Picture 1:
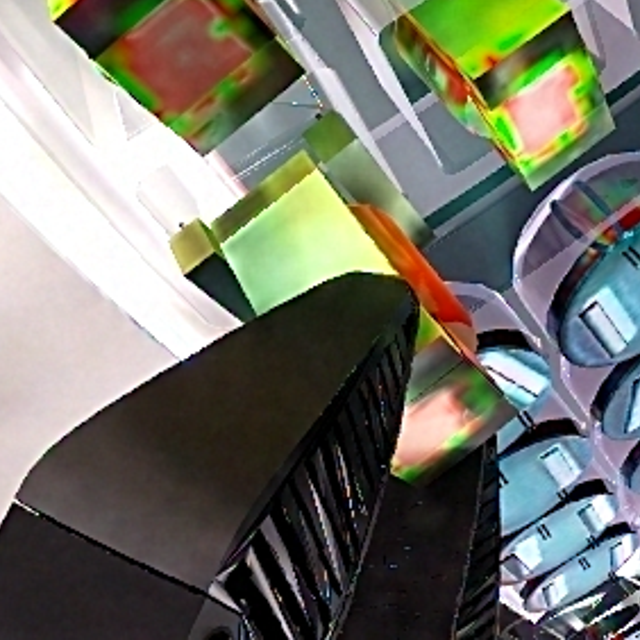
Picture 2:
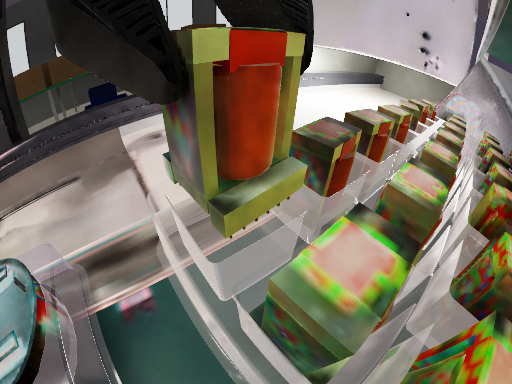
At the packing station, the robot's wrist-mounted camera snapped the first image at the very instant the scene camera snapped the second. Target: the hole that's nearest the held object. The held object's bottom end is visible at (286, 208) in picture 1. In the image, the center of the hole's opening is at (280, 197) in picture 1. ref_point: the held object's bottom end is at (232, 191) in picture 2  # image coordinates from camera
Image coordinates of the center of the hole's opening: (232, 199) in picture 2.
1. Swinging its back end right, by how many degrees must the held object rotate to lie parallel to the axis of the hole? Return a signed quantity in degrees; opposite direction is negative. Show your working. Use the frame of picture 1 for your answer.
Leading end at (286, 208)
50 mm back along its center line: (422, 410)
If it were straight, that would be at (404, 420)
The difference has a component of 20.4 px right
At about 7.1 px/mm, that's 20.4 / 7.1 = 2.9 mm
Its back end leans asin(2.9 / 50) = 3° that way, so its leading end points left
So: -3

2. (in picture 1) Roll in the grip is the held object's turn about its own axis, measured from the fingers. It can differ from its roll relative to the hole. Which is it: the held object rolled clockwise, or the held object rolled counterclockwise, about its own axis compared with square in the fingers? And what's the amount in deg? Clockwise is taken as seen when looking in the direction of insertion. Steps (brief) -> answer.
Across its leading end, its midline runs from (220, 260) to (354, 154)
Square in the fingers, that would run from (215, 256) to (357, 159)
So it's rolled about 5° counterclockwise
So: Counterclockwise, 5°

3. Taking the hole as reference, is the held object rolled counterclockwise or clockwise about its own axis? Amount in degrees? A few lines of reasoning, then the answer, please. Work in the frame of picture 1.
Across its leading end, its midline runs from (220, 260) to (354, 154)
Matched to the hole, that would run from (215, 256) to (357, 159)
So it's rolled about 6° counterclockwise
So: Counterclockwise, 6°
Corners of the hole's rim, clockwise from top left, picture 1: (128, 187), (330, 61), (411, 202), (238, 310)
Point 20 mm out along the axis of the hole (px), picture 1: (319, 269)
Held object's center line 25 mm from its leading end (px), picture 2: (231, 126)
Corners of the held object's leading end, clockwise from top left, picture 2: (179, 185), (233, 159), (289, 198), (230, 239)
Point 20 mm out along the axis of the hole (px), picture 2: (230, 149)
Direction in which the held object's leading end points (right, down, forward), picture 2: [-0.05, 0.74, 0.67]
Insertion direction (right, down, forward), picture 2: [-0.03, 0.78, 0.63]
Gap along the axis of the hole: 3.4 mm
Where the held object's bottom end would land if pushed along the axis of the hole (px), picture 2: (232, 199)
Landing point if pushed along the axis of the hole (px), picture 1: (280, 197)
